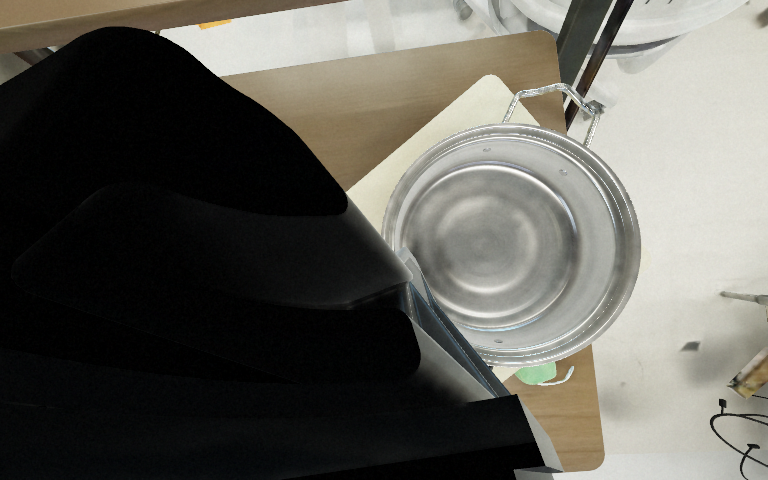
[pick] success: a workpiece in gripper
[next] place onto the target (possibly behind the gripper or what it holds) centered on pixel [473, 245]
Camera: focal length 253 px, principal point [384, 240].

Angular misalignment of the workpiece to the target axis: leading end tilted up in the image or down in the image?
down

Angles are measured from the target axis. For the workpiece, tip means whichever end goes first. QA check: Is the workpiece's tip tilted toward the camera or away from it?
The tip is tilted 7° away from the camera.

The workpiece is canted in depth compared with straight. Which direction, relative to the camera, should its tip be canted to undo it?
Toward the camera
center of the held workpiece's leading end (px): [483, 244]
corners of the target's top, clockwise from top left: [298, 230], [492, 68], [659, 261], [453, 422]
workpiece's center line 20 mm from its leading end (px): [494, 242]
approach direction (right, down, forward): [0.04, 0.00, 1.00]
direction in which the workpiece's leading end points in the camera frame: [0.16, 0.06, 0.99]
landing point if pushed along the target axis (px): [473, 244]
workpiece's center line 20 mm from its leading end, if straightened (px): [499, 245]
